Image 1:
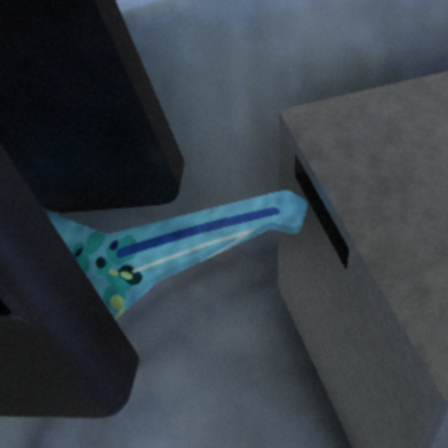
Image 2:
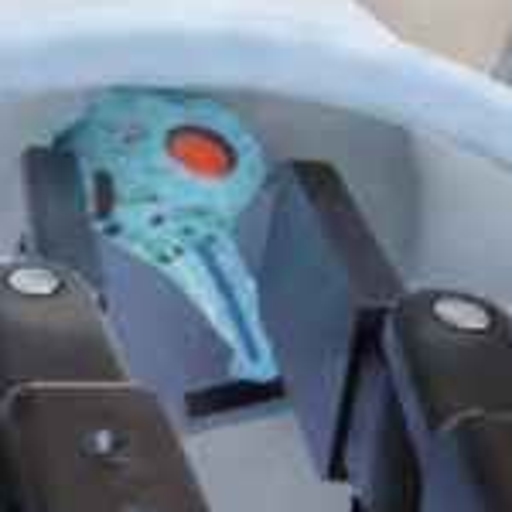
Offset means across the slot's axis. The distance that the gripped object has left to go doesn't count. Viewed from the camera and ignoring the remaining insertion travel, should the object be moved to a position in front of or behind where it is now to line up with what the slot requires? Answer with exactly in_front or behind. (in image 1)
in_front
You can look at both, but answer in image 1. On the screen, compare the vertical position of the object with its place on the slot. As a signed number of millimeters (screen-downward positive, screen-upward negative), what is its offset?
-1.6 mm
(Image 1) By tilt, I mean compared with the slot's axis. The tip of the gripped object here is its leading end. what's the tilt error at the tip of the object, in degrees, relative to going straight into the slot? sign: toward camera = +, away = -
-7°
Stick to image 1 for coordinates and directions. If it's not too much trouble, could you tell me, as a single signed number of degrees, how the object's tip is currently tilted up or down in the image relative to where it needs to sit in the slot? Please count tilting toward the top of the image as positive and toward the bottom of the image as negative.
+2°
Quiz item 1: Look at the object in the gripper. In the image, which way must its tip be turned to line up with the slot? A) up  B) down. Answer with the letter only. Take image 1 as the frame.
B
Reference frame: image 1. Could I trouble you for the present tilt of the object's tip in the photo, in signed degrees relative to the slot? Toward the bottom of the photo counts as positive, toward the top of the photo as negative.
-2°
